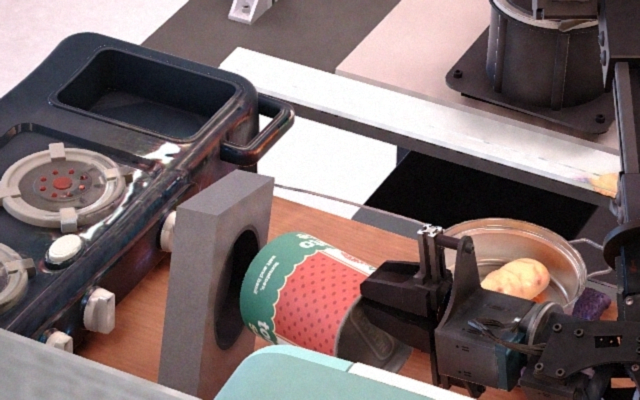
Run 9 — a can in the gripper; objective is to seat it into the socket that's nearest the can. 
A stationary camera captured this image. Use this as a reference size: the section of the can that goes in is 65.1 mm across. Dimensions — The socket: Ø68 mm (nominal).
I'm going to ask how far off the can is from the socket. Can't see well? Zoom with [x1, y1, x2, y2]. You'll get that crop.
[160, 100, 460, 400]
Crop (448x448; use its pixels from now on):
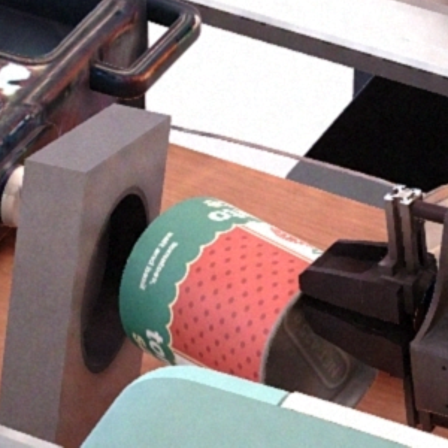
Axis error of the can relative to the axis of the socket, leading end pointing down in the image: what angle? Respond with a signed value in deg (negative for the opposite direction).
-11
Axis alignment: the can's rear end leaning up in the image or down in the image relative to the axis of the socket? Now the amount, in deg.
down, 11°
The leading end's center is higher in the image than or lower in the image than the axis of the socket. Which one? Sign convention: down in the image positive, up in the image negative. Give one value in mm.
-7.1
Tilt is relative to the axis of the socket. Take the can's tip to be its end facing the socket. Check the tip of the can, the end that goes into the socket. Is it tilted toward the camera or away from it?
Away from it
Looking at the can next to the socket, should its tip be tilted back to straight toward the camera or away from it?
Its tip should be tilted back toward the camera.
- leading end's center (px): [182, 275]
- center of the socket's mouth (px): [115, 279]
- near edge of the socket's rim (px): [89, 273]
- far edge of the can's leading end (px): [234, 295]
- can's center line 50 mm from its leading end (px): [270, 322]
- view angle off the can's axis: 48°
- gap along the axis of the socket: 26.1 mm
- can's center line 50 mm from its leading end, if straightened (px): [305, 303]
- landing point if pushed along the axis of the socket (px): [118, 261]
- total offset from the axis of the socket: 7.2 mm
